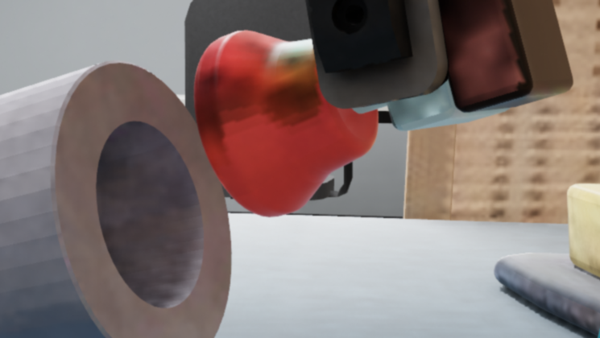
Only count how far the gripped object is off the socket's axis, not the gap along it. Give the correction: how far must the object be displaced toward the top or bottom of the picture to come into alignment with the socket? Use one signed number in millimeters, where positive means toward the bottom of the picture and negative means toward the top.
+13.0 mm
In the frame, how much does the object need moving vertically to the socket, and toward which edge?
13.0 mm, toward the bottom edge
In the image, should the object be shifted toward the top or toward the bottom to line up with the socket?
Toward the bottom
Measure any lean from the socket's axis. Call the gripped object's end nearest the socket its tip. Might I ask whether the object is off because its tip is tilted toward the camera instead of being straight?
No
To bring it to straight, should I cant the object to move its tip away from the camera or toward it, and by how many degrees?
Tip toward the camera, 4°
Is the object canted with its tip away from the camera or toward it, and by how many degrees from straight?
Tip away from the camera, 4°
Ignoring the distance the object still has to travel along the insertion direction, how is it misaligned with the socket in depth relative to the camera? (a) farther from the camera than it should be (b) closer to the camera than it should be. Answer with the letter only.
a
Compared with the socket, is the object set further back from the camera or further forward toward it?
Further back
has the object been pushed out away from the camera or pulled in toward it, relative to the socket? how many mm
pushed out away from the camera, 10.7 mm
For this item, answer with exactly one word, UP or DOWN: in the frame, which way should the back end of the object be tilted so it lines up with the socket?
DOWN
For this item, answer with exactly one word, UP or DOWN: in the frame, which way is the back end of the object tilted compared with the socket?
UP
